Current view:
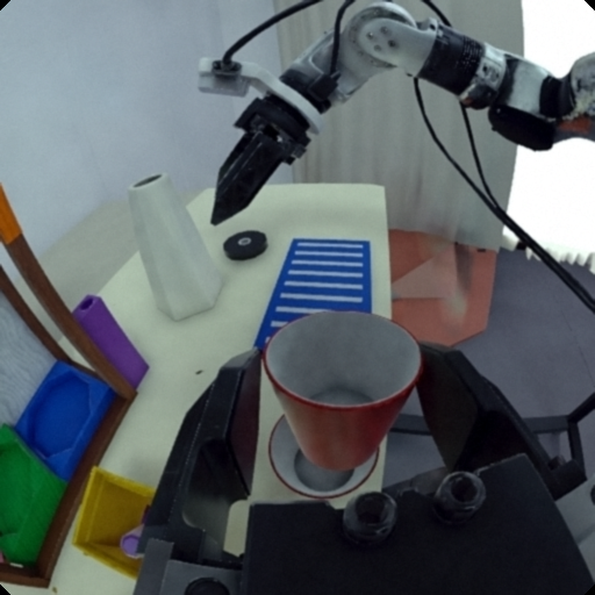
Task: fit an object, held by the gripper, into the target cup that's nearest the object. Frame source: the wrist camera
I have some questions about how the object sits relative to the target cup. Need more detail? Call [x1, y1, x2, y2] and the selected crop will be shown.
[210, 300, 480, 570]
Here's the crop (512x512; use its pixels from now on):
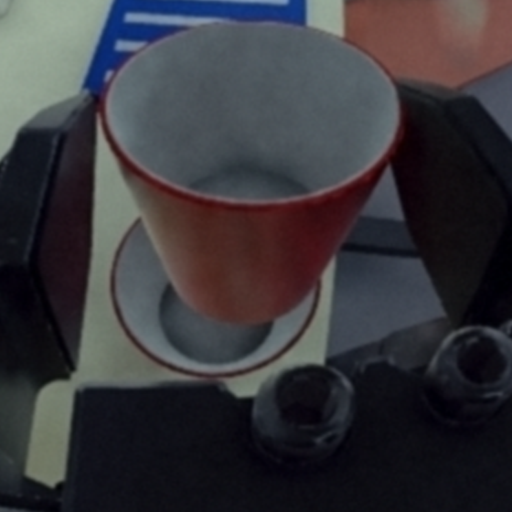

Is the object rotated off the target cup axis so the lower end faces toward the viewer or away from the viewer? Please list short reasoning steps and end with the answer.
If it were straight, the object would be seen about 19° from end-on
It's seen about 36° from end-on
Its upper end leans 36 - 19 = 17° away from the viewer, so its lower end points toward the viewer
Final answer: Toward

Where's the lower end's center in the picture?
(244,261)

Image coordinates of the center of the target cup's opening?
(215,276)

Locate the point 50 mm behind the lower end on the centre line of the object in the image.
(253,93)

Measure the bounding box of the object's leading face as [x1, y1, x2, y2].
[167, 206, 319, 325]

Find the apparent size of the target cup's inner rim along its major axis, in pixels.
198 px

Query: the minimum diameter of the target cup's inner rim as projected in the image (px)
180 px

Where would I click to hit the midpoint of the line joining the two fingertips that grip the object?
(246,87)

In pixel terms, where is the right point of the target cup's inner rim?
(315,275)

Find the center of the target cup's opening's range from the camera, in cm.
14.2 cm

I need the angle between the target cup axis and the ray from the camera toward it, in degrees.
18°

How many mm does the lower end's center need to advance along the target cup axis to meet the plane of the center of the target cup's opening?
11.7 mm

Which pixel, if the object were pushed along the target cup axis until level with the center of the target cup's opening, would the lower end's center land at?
(242,276)
